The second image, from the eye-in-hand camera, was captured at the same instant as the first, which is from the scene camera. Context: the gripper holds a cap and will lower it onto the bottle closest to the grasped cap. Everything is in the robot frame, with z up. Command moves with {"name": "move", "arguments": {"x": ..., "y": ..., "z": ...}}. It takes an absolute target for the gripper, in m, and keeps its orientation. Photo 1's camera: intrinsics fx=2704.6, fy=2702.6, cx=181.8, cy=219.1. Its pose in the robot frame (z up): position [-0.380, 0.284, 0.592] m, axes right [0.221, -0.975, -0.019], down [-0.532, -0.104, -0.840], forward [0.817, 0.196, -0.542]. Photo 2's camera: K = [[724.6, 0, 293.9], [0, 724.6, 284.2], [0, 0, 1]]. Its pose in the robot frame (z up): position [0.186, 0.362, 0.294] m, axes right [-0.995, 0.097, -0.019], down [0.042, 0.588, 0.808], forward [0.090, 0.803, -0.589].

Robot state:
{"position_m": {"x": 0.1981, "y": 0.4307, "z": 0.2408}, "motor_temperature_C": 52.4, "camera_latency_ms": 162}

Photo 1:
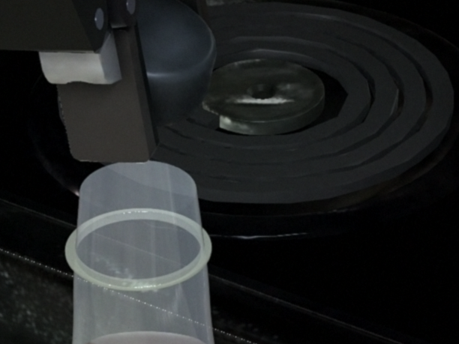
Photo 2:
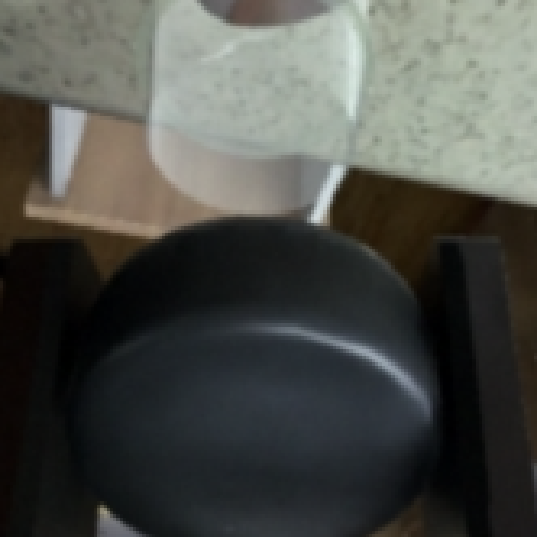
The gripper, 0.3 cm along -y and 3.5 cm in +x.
{"name": "move", "arguments": {"x": 0.2331, "y": 0.4277, "z": 0.2408}}
